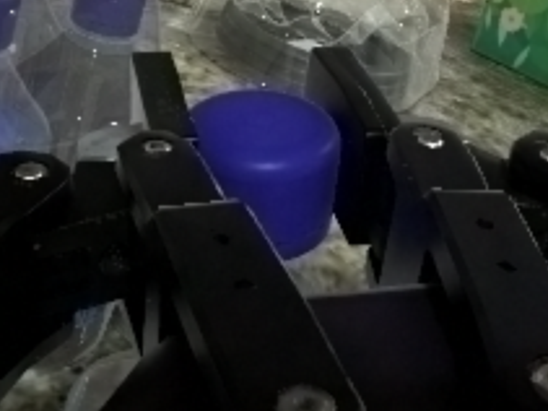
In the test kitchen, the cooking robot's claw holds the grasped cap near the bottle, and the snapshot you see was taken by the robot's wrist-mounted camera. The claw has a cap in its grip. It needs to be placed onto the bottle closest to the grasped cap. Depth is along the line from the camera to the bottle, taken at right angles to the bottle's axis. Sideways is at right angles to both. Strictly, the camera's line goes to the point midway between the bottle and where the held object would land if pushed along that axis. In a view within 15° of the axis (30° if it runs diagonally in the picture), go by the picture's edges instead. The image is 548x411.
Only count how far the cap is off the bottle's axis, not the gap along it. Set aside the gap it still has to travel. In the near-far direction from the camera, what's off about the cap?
It's too near the camera.

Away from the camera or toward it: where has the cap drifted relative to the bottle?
Toward it

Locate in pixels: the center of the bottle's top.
(269, 285)

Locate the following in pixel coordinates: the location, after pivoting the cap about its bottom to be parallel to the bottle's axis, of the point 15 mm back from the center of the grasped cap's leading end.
(278, 146)

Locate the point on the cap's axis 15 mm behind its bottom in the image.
(258, 146)

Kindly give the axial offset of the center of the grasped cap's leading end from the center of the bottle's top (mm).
17.7 mm

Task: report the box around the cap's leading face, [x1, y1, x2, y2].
[175, 173, 330, 264]

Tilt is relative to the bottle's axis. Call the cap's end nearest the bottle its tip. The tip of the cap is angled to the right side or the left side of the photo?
It is angled to the right side.

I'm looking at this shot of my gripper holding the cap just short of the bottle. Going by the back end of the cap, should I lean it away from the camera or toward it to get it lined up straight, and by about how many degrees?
Away from the camera, 8°

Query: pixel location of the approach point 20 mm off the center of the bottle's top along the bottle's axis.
(303, 202)

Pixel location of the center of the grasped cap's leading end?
(253, 216)

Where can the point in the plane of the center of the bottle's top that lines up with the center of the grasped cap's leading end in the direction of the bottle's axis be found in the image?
(225, 290)

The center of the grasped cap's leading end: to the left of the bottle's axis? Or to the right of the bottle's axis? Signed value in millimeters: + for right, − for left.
-7.9

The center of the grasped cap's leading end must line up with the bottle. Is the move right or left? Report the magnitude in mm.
right, 7.9 mm
